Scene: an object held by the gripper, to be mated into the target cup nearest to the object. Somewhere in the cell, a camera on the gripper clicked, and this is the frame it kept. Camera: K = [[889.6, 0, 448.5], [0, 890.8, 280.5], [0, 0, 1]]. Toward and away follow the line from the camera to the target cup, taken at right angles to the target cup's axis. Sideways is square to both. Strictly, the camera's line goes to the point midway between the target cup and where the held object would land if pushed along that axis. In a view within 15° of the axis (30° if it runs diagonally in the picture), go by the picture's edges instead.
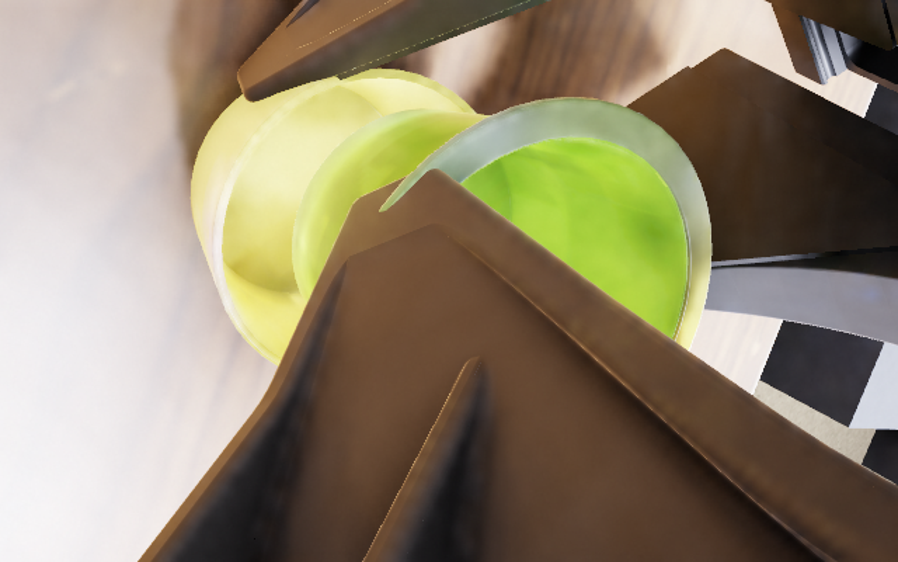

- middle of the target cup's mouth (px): (372, 234)
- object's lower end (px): (409, 232)
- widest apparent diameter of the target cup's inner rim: 307 px
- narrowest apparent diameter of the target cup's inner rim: 259 px
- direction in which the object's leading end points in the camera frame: [-0.50, -0.37, 0.78]
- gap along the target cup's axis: 7 mm
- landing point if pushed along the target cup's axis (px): (389, 220)
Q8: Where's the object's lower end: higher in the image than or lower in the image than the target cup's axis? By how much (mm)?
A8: higher, 3 mm
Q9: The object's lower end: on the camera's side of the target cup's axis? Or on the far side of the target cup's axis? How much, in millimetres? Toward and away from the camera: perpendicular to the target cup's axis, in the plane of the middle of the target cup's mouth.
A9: far side, 1 mm
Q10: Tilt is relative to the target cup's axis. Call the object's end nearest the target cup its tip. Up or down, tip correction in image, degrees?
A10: Down 2°
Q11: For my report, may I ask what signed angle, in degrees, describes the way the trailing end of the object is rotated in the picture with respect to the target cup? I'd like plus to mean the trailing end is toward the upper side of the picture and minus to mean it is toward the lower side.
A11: -2°
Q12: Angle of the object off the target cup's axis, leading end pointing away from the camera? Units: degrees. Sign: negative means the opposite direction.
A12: 0
